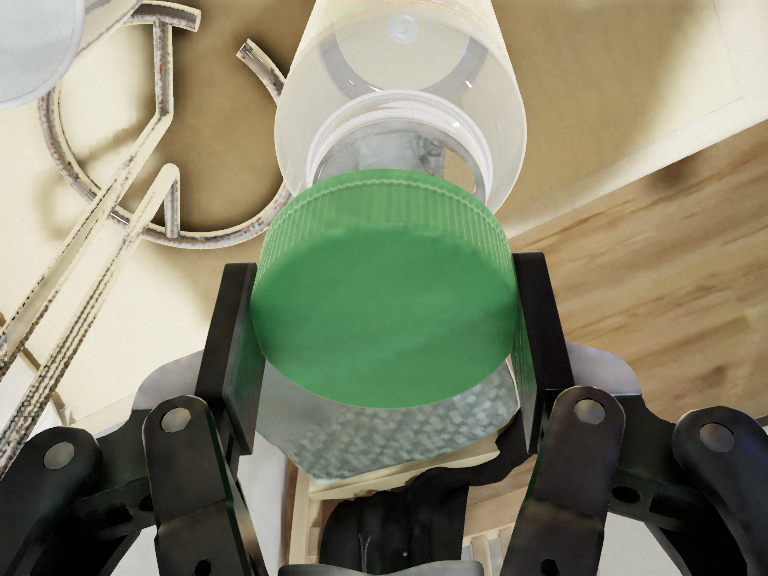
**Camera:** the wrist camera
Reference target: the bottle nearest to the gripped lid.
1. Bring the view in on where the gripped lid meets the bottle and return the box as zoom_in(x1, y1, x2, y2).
zoom_in(130, 0, 590, 460)
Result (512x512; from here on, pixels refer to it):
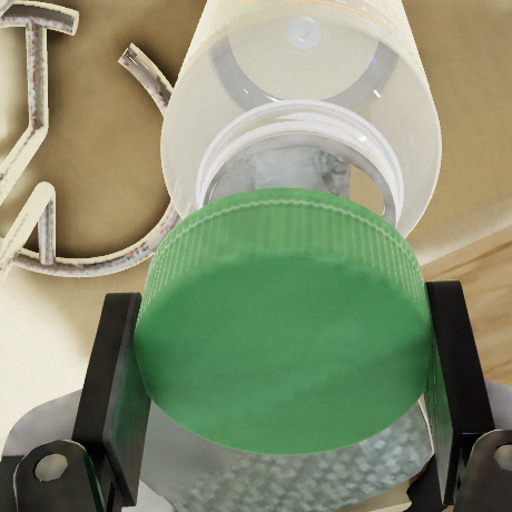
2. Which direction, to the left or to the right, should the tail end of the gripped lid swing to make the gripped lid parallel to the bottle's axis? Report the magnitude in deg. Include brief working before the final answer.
Leading end at (284,303)
10 mm back along its center line: (284,336)
If it were straight, that would be at (283,333)
The difference has a component of 0.9 px to the right
At about 4.94 px/mm, that's 0.9 / 4.94 = 0.2 mm
Its tail end leans asin(0.2 / 10) = 1° that way, so its leading end points to the left
So: Left, 1°
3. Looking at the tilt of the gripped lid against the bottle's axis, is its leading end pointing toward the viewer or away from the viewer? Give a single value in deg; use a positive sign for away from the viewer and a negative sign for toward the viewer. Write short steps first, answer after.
If it were straight, the gripped lid would be seen about 38° from end-on
It's seen about 43° from end-on
Its tail end leans 43 - 38 = 5° away from the viewer, so its leading end points toward the viewer
So: -5
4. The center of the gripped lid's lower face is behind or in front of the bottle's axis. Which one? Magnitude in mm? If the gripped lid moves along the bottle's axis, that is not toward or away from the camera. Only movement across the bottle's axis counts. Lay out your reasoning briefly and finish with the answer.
Leading end at (284,303), bottle at (298,224)
Gap along the axis ≈ 32.9 mm
Pushed straight on, it lands at (288,221)
Its miss has a component of 2.4 px toward the viewer
Scale that way ≈ 3.46 px/mm
Offset = 2.4 / 3.46 = 0.7 mm
So: In front, 0.7 mm
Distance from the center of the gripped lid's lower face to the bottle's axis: 2.5 mm
